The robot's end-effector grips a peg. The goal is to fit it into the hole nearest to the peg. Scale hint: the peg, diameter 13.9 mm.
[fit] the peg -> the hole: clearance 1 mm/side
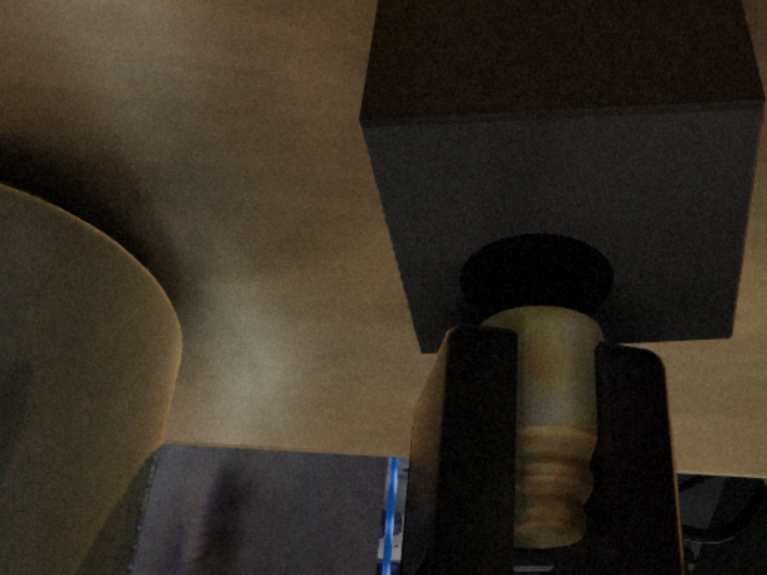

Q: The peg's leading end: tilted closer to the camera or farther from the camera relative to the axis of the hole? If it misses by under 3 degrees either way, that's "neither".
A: Closer

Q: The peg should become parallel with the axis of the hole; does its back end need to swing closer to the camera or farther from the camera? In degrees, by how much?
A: Closer, 8 degrees

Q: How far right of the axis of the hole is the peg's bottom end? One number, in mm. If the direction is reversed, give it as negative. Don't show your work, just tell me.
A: 0.2

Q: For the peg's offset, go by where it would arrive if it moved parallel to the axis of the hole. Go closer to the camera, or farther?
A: Closer.

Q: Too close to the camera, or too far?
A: Too far.

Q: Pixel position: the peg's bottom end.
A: (539, 332)

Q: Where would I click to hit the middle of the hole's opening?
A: (537, 281)

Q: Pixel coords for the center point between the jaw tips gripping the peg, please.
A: (536, 373)

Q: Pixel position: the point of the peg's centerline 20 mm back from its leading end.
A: (539, 529)

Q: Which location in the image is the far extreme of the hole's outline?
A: (537, 325)

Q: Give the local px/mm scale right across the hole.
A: 9.6

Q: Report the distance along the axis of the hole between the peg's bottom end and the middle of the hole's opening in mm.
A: 3.1 mm

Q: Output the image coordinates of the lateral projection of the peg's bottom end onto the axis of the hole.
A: (537, 306)

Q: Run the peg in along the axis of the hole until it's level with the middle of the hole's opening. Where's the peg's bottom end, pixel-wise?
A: (539, 307)
